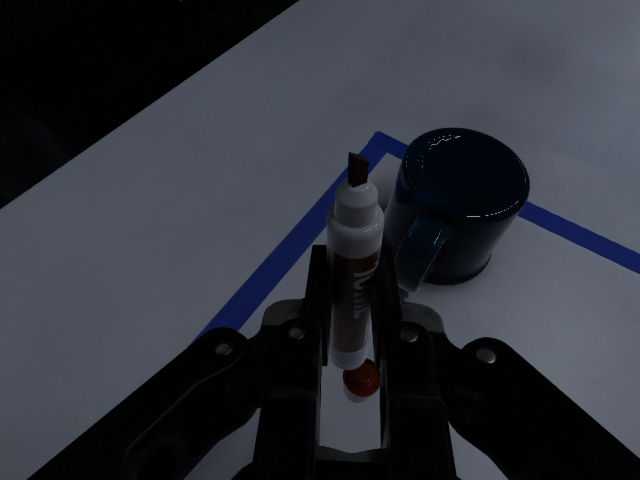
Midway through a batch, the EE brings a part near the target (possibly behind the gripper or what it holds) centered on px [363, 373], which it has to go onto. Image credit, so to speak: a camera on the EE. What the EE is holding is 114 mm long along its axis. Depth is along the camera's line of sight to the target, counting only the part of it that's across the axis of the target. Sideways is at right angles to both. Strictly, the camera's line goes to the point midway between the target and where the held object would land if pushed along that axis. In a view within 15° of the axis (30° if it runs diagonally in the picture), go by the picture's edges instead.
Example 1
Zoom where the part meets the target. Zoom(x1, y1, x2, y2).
zoom(290, 310, 390, 410)
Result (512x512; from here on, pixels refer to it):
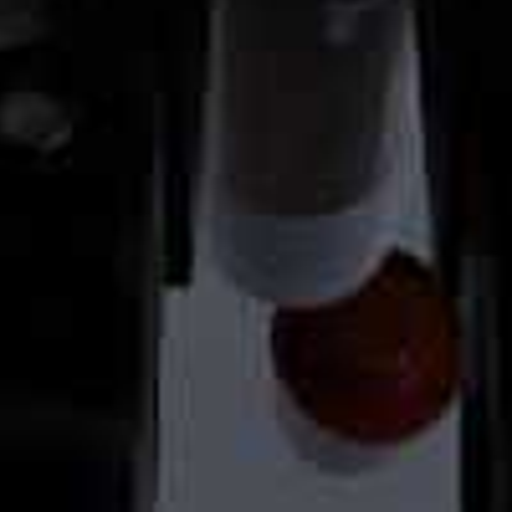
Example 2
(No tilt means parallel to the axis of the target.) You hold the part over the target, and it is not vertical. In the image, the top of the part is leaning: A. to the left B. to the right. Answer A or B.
A
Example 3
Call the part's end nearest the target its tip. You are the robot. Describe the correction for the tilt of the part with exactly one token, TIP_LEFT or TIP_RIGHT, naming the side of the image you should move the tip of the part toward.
TIP_LEFT
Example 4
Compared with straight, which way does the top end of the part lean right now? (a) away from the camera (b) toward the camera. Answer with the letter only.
a
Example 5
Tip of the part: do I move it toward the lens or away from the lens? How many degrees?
Away from the lens, 5°
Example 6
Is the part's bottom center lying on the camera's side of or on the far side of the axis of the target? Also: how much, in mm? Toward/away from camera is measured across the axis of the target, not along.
Far side, 3.1 mm
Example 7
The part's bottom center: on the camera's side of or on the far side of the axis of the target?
Far side
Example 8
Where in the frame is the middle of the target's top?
[377, 322]
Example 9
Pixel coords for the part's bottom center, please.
[293, 213]
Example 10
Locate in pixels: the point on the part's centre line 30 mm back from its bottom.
[303, 45]
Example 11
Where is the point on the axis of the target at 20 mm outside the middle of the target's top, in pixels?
[406, 252]
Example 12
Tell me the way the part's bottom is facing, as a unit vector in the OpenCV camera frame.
[0.02, 0.65, 0.76]
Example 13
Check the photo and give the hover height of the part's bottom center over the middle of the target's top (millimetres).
10.7 mm
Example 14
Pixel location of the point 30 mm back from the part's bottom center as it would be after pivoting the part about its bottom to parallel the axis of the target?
[328, 83]
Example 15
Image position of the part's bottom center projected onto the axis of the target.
[392, 286]
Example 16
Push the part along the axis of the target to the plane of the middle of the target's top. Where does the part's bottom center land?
[283, 252]
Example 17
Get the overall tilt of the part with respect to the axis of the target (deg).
7°
